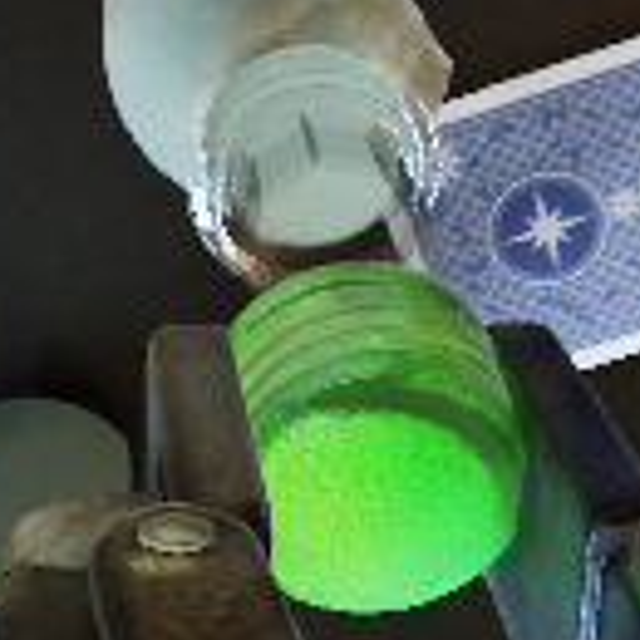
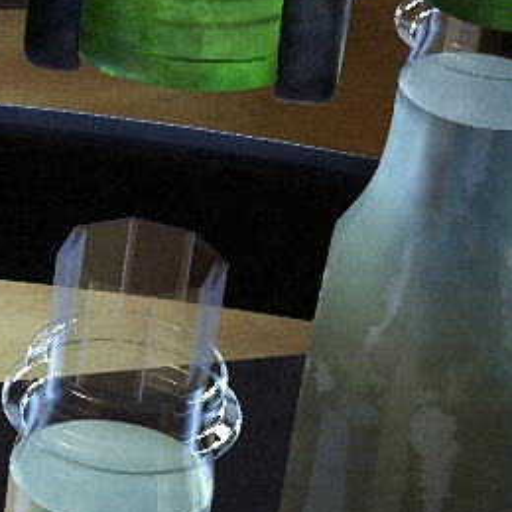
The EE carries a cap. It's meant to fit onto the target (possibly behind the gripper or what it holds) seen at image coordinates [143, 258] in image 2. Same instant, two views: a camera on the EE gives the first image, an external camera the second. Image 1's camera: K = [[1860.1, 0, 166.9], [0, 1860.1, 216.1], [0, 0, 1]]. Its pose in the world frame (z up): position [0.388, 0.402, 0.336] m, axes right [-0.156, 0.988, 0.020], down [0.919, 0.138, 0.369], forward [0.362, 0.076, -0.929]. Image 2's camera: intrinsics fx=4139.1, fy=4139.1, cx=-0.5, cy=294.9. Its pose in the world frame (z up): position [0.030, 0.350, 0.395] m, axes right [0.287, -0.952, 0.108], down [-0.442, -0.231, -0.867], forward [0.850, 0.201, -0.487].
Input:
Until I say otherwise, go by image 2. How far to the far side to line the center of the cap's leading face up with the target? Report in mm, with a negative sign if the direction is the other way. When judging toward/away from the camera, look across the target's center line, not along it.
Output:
-2
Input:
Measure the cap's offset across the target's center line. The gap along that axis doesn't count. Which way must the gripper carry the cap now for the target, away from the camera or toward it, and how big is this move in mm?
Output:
Toward the camera, 2 mm.
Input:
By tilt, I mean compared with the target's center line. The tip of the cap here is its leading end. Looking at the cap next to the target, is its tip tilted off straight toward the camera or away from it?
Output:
Its tip is tilted off toward the camera.
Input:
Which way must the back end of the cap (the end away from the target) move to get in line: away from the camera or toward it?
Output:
Toward it
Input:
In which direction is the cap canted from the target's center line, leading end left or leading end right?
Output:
right
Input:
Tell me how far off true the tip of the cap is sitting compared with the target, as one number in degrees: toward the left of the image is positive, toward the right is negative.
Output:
-2°
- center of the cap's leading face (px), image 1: (351, 378)
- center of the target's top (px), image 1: (333, 247)
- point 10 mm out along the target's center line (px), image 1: (344, 286)
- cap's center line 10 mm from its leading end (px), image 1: (368, 446)
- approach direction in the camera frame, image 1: [-0.02, -0.37, 0.93]
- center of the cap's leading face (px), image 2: (181, 58)
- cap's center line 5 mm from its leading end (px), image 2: (186, 17)
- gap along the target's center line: 26 mm
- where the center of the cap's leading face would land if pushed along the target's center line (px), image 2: (153, 252)
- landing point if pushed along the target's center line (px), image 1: (323, 265)
